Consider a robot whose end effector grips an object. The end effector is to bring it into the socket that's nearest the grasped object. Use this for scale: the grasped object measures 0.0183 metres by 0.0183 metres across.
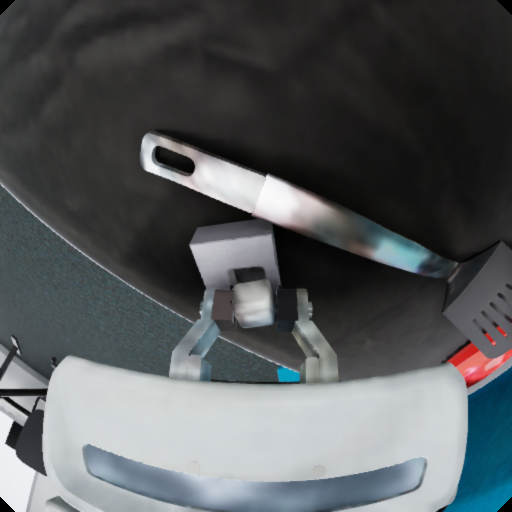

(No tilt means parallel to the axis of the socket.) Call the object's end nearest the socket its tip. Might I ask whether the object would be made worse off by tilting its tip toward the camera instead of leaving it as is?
Yes
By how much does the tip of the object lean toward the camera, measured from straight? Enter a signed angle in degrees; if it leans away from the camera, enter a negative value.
4°
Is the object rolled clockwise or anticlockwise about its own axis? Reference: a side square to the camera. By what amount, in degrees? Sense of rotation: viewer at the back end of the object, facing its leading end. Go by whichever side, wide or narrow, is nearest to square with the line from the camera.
anticlockwise, 18 degrees
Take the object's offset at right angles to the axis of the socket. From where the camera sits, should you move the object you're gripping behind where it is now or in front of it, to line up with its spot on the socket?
In front
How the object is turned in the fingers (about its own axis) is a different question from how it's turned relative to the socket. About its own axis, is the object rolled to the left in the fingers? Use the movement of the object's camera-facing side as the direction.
yes
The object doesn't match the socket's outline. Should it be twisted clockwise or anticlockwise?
clockwise
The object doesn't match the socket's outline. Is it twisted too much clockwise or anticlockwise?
anticlockwise
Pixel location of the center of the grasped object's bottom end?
(255, 290)
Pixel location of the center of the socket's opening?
(248, 281)
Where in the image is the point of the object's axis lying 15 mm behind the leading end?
(254, 313)
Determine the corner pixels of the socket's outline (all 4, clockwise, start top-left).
(227, 269), (263, 265), (268, 292), (235, 295)
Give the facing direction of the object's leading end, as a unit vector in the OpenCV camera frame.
[0.03, -0.64, 0.77]
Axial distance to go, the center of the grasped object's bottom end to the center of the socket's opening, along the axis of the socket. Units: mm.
4.3 mm
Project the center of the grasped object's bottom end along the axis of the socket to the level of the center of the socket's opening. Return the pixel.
(255, 284)
